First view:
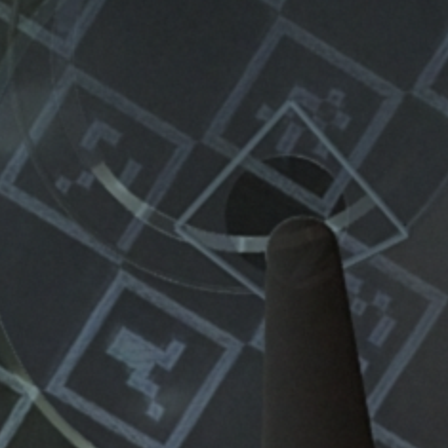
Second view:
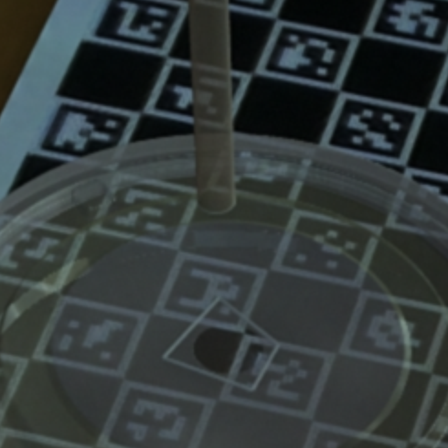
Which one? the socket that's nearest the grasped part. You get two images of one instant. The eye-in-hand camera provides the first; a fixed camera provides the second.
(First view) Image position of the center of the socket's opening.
(298, 205)
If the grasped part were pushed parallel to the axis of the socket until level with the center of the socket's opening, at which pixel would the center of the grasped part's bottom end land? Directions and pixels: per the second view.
(208, 345)
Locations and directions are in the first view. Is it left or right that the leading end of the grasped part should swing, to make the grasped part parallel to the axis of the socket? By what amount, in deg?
Left, 1°
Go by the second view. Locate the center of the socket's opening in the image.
(220, 342)
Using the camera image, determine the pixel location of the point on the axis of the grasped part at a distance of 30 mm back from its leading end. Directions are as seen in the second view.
(210, 55)
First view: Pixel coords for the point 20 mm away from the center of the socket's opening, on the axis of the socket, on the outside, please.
(302, 248)
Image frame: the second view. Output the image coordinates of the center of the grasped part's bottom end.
(216, 200)
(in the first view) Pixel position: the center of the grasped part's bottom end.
(302, 252)
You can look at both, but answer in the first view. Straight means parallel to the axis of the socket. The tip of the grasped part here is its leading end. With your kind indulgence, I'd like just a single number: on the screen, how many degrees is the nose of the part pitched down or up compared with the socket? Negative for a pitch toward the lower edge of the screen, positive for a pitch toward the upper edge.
-4°
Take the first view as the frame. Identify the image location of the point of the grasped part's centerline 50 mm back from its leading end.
(310, 350)
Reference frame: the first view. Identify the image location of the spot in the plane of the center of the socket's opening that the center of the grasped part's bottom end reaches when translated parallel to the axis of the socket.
(295, 184)
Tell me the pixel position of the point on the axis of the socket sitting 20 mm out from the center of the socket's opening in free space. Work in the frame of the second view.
(225, 251)
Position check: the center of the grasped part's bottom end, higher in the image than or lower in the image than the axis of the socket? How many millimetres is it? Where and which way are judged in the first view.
Higher, 1.9 mm
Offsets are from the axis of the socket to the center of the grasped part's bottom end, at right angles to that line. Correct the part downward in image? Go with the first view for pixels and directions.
Yes
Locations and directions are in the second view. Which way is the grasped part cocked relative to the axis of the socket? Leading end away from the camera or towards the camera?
Away
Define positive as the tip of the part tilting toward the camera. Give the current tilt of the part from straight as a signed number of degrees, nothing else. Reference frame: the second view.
-2
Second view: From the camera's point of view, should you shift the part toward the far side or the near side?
The far side
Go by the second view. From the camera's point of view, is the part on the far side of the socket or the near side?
The near side
